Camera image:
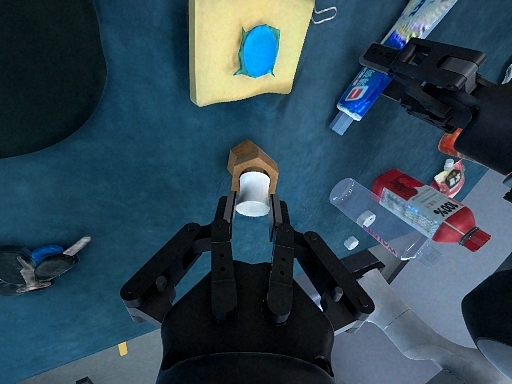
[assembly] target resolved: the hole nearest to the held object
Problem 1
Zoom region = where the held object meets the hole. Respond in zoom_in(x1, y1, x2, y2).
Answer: zoom_in(190, 130, 290, 230)
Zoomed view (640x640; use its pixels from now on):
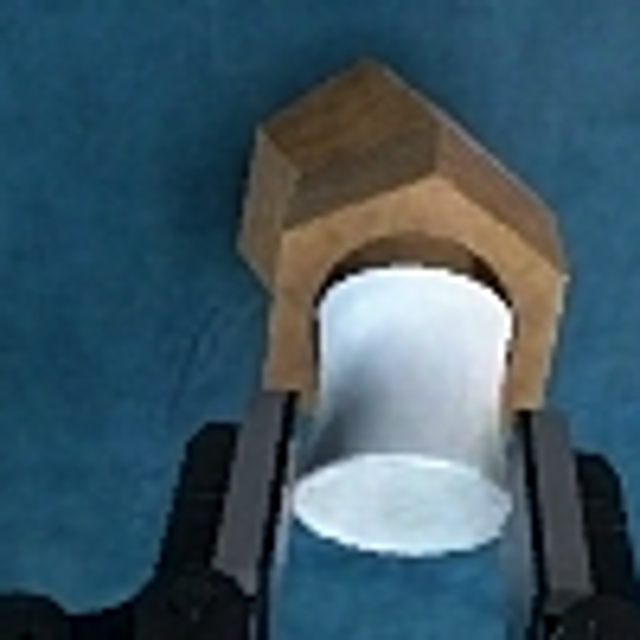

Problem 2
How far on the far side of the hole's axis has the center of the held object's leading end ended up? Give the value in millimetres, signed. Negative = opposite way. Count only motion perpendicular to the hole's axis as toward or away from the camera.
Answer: -5.2

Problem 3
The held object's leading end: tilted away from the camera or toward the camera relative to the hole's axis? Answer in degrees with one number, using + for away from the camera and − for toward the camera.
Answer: -36.9

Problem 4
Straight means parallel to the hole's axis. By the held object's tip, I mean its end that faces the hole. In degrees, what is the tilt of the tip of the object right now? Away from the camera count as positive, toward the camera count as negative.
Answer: -36.9°

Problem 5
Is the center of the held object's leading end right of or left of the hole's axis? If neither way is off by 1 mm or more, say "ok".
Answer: ok

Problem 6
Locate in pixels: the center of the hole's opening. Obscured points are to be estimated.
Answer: (412, 330)

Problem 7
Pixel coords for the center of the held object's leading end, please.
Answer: (414, 321)

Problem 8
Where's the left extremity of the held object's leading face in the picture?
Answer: (318, 315)

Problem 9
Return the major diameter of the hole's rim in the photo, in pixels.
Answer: 205 px

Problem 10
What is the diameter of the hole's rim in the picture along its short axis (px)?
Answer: 190 px

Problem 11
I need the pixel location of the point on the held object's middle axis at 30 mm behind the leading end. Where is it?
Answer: (402, 507)

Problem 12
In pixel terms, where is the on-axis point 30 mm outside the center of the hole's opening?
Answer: (408, 413)

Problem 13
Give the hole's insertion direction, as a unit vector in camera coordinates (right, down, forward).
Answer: [0.01, -0.41, 0.91]

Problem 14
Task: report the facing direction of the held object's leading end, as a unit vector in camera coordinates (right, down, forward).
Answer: [0.05, -0.88, 0.48]

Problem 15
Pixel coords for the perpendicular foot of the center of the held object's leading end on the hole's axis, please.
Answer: (411, 353)

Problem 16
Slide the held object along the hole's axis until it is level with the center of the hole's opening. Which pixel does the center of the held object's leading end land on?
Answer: (416, 299)

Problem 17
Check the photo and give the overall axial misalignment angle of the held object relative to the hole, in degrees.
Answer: 36.9 degrees
